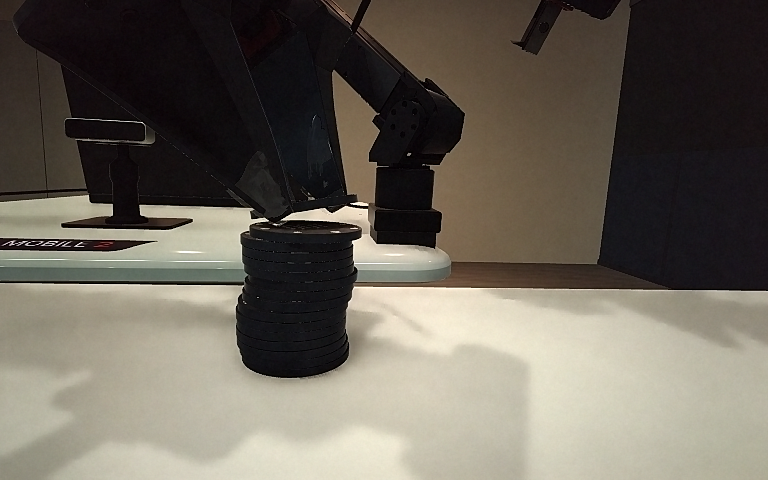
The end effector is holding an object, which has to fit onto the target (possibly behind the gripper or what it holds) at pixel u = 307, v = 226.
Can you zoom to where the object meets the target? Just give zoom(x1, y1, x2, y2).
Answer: zoom(230, 110, 420, 300)
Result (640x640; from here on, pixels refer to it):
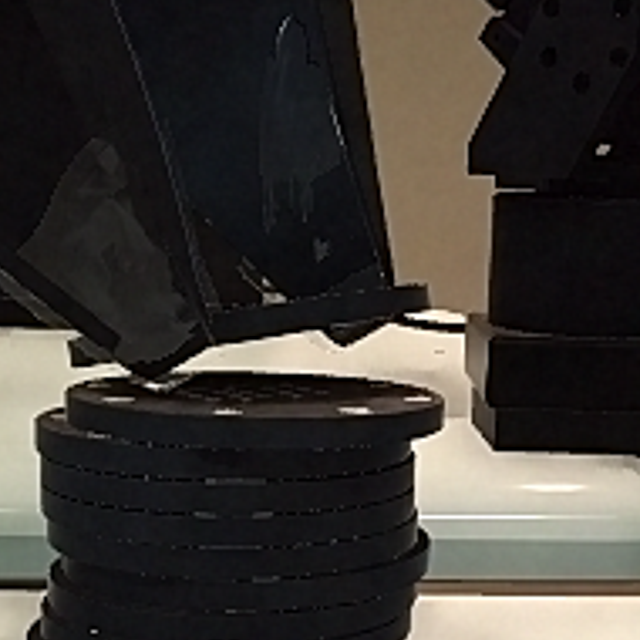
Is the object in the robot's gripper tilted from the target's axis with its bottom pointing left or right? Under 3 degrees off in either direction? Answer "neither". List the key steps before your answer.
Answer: Bottom at x=256, y=339
10 mm back along its center line: x=239, y=247
If it were straight, that would be at x=257, y=245
The difference has a component of 18.3 px left
At about 9.53 px/mm, that's 18.3 / 9.53 = 1.9 mm
Its top leans asin(1.9 / 10) = 11° that way, so its bottom points right
=> Right
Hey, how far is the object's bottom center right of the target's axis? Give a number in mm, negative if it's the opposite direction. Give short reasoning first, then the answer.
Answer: Bottom at x=256, y=339, target at x=259, y=391
Gap along the axis ≈ 4.9 mm
Pushed straight on, it lands at x=255, y=384
Its miss has a component of 4.5 px left
Scale that way ≈ 9.58 px/mm
Offset = 4.5 / 9.58 = 0.5 mm
=> -0.5
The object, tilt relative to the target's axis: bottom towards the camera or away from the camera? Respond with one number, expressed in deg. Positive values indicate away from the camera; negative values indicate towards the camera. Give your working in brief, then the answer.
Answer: If it were straight, the object would be seen about 85° from end-on
It's seen about 90° from end-on
Its top leans 90 - 85 = 5° away from the camera, so its bottom points towards the camera
=> -5
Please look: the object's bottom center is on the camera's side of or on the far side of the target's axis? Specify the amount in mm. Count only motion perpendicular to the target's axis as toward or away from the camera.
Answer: Hard to tell from this view: somewhere between 3.0 mm to the camera's side and 10.0 mm to the far side. I'd look again from closer, or from another side.
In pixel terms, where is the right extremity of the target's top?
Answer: x=444, y=395
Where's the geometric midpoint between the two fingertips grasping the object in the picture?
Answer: x=267, y=337
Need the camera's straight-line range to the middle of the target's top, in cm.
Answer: 14.5 cm
